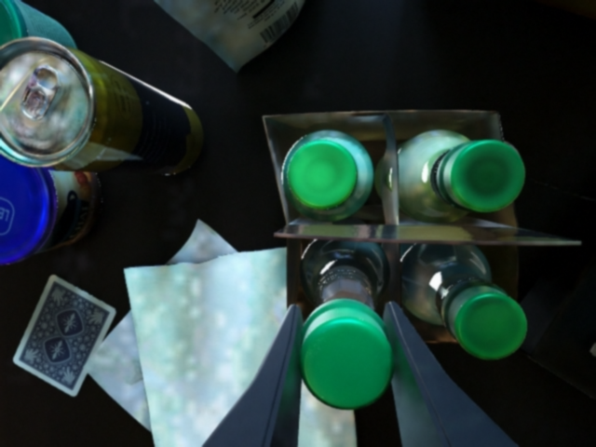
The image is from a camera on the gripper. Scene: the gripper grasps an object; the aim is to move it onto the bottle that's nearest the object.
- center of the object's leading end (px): (343, 339)
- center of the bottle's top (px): (346, 314)
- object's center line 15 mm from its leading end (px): (345, 358)
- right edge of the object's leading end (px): (386, 339)
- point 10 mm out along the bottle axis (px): (346, 323)
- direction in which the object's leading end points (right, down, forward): [0.08, -0.07, 0.99]
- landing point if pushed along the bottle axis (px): (343, 310)

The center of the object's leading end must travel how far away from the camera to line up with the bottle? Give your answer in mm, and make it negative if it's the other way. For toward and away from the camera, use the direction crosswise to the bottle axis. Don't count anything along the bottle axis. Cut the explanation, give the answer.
+1.5

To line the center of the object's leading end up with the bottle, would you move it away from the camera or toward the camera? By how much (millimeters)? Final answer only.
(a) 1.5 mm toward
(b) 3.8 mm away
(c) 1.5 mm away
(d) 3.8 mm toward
c

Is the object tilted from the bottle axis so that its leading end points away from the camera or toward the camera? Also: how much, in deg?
away, 2 deg
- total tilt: 3 deg
